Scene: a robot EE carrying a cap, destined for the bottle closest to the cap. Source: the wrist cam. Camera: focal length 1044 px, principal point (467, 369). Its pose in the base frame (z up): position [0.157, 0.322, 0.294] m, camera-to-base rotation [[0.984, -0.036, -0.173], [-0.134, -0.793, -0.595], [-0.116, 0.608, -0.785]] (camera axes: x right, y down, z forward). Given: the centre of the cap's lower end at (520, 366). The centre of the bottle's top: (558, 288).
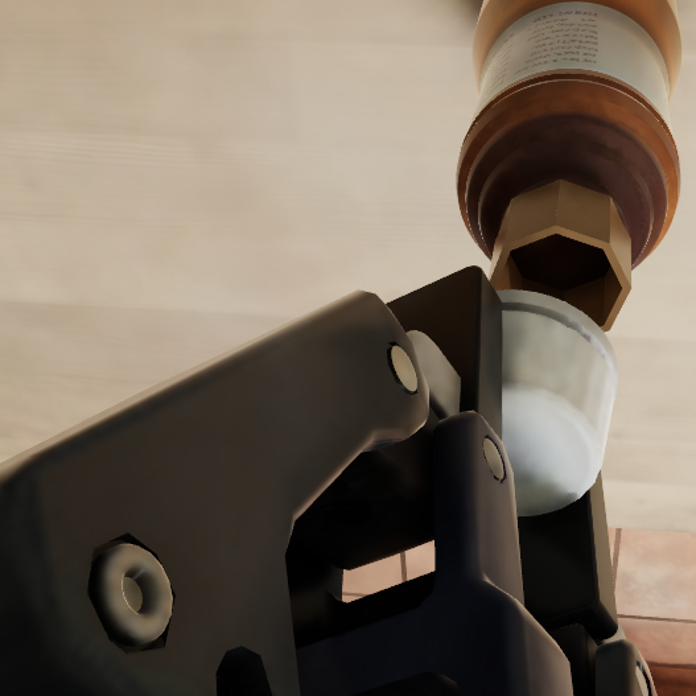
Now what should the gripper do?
Swing the cap's rear end 3° right and 3° to the near side, pivoting on its leading end. Shift the cap 4.7 mm right. Then guide it straight on.
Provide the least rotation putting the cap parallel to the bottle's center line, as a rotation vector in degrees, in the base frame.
[-3, 4, 0]
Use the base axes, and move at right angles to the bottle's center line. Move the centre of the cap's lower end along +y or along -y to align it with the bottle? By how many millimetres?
-y, 0.5 mm
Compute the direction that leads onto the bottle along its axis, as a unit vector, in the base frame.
[0.00, 0.00, -1.00]
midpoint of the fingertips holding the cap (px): (481, 388)
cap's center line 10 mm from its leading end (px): (511, 410)
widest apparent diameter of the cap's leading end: 194 px
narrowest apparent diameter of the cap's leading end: 145 px
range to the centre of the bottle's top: 18.0 cm
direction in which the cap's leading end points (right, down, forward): [0.17, -0.65, 0.74]
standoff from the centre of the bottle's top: 22.4 mm
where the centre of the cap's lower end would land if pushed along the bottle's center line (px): (530, 287)
